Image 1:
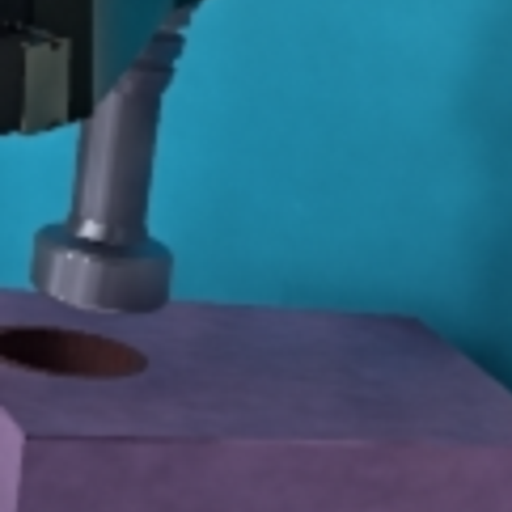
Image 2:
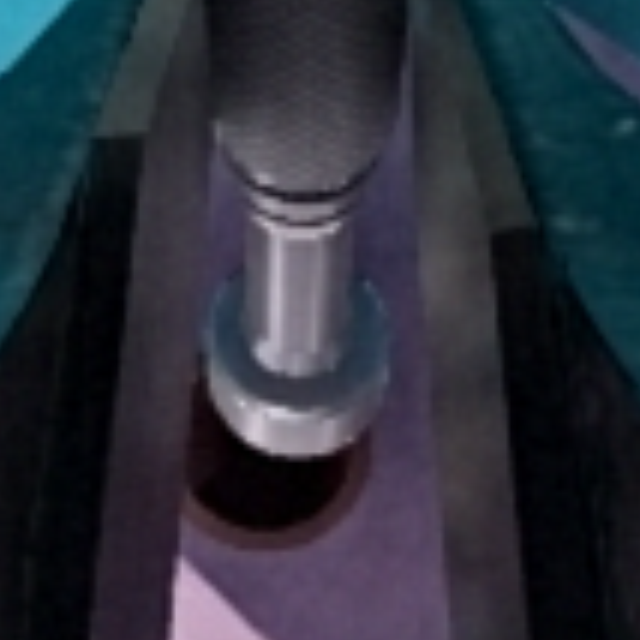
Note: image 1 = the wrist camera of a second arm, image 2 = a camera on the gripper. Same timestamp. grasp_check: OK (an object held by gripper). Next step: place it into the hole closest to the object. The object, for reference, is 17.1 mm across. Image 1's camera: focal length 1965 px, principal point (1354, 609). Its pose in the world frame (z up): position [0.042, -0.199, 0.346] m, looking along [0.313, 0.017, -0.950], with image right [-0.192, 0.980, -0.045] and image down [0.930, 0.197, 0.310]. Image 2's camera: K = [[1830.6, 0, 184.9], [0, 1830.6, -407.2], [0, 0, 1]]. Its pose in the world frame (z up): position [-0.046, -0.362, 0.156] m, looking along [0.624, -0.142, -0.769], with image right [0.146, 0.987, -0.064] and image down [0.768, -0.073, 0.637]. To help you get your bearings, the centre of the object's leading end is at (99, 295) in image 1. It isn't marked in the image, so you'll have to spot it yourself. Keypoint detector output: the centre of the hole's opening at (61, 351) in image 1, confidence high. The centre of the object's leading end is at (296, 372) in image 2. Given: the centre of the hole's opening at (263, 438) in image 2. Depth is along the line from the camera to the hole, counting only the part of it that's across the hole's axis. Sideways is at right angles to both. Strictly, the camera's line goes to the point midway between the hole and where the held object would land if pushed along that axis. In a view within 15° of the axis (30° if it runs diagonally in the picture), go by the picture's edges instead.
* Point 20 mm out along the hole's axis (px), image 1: (76, 220)
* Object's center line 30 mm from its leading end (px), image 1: (122, 93)
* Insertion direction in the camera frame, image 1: [-0.31, 0.90, 0.31]
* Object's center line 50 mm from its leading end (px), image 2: (302, 55)
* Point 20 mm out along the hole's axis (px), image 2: (262, 334)
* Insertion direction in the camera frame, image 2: [0.03, 0.77, 0.64]
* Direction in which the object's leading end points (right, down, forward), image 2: [0.03, 0.77, 0.63]
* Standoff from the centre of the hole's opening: 9 mm
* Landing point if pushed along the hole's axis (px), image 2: (296, 419)
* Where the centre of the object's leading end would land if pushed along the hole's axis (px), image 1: (92, 355)

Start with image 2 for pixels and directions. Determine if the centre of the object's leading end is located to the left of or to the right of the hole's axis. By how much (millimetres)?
Right, 3 mm

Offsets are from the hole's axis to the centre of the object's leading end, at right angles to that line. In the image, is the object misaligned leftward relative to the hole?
No

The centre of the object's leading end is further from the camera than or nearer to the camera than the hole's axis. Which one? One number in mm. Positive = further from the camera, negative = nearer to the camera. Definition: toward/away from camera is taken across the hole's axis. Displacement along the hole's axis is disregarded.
+2

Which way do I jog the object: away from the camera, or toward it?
toward
